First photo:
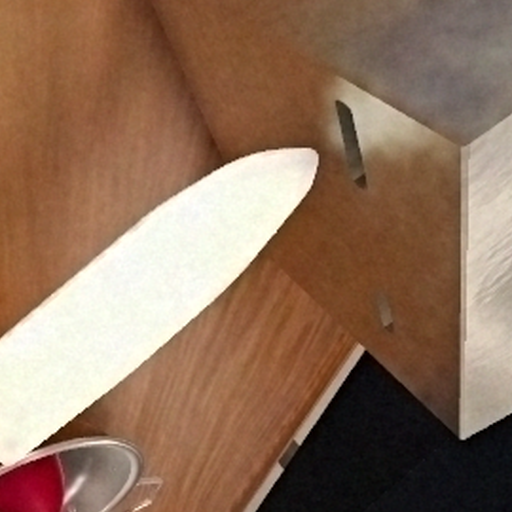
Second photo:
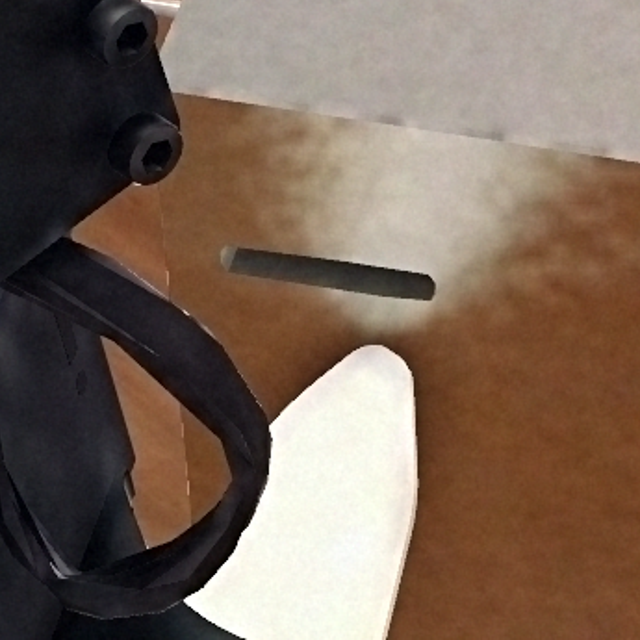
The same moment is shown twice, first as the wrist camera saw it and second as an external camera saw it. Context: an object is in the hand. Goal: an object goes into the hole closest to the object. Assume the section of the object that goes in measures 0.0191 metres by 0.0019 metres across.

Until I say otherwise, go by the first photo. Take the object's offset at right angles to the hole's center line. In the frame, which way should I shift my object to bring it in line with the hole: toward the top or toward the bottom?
bottom
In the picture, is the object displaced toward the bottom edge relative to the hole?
No
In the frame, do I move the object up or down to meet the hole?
down
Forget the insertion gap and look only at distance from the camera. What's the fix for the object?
Move it toward the camera.
